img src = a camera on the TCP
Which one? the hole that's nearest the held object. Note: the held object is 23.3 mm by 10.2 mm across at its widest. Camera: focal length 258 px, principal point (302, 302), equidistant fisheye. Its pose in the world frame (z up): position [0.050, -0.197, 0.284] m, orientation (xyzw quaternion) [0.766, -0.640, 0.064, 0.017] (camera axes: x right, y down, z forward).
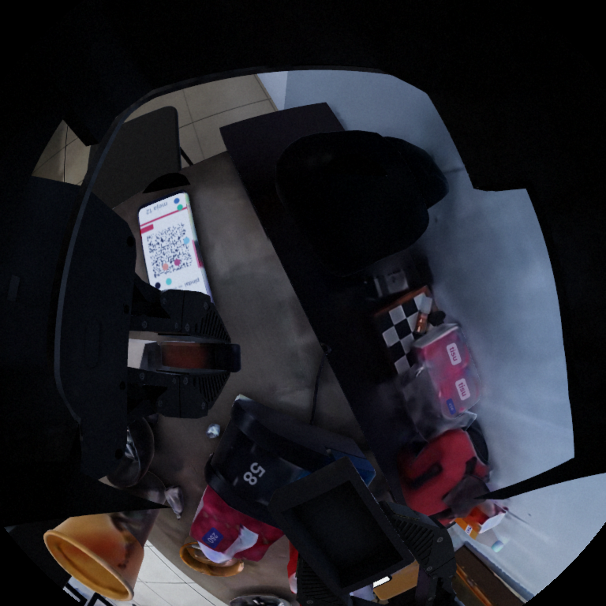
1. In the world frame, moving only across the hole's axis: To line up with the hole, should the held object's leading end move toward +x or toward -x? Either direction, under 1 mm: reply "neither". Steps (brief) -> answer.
Move toward the bottom of the picture ≈ 12.9 mm, along [-0.97, -0.14, 0.19]
Move away from the viewer ≈ -14.2 mm, along [-0.19, -0.03, -0.98]
x: 12.9 × -0.97 + -14.2 × -0.19 = -9.8 mm
=> -x
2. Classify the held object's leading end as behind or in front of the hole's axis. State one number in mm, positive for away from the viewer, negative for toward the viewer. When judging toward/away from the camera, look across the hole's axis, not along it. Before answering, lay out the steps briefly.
Leading end at (163, 353), hole at (151, 366)
Gap along the axis ≈ 4.5 mm
Pushed straight in, it lands at (159, 352)
Its miss has a component of 6.4 px away from the viewer
Scale that way ≈ 0.45 px/mm
Offset = 6.4 / 0.45 = 14.2 mm
=> 14.2
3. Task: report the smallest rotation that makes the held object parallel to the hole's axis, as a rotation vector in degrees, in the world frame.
[20, 3, -4]
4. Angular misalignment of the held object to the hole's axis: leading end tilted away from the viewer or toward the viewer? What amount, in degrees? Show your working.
If it were straight, the held object would be seen about 66° from end-on
It's seen about 46° from end-on
Its rear end leans 66 - 46 = 20° toward the viewer, so its leading end points away from the viewer
=> away, 20°
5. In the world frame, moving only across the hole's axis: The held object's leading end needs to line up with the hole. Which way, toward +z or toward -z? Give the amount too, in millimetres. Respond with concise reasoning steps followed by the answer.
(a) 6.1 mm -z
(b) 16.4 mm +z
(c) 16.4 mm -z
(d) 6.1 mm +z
Move toward the bottom of the picture ≈ 12.9 mm, along [-0.97, -0.14, 0.19]
Move away from the viewer ≈ -14.2 mm, along [-0.19, -0.03, -0.98]
z: 12.9 × 0.19 + -14.2 × -0.98 = 16.4 mm
=> b
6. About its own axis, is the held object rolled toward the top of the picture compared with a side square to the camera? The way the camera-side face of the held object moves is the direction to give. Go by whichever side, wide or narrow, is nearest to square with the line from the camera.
no
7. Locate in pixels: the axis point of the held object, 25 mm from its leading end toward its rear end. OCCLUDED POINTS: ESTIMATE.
(183, 354)
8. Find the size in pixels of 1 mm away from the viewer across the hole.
0.5
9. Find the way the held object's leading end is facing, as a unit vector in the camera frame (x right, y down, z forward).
[-0.97, 0.05, 0.23]
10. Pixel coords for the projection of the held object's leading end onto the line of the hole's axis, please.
(156, 366)
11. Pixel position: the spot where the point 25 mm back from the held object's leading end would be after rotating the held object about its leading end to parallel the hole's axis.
(187, 355)
